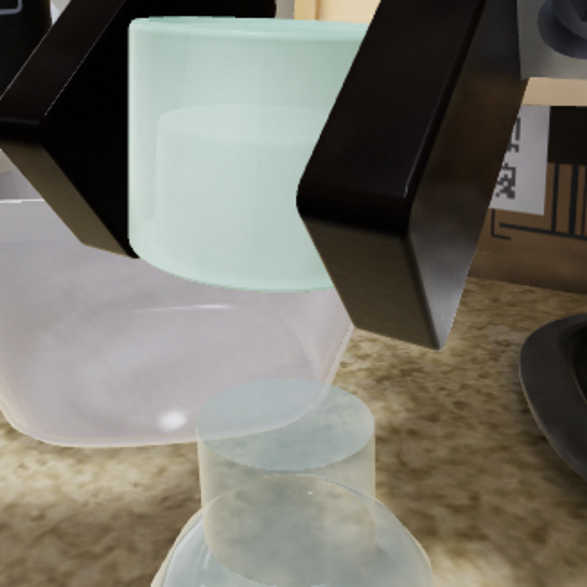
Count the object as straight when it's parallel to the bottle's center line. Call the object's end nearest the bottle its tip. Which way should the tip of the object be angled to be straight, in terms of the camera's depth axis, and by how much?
Toward the camera, 2°

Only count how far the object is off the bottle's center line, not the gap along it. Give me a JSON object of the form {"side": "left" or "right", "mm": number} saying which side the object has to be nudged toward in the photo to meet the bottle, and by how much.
{"side": "right", "mm": 1.7}

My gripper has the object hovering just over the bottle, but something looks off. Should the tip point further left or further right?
Further right.

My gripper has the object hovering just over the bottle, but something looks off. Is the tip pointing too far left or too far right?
Too far left.

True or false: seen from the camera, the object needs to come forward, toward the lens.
False

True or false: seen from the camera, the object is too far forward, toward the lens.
True

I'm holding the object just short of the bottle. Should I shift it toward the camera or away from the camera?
I should shift it away from the camera.
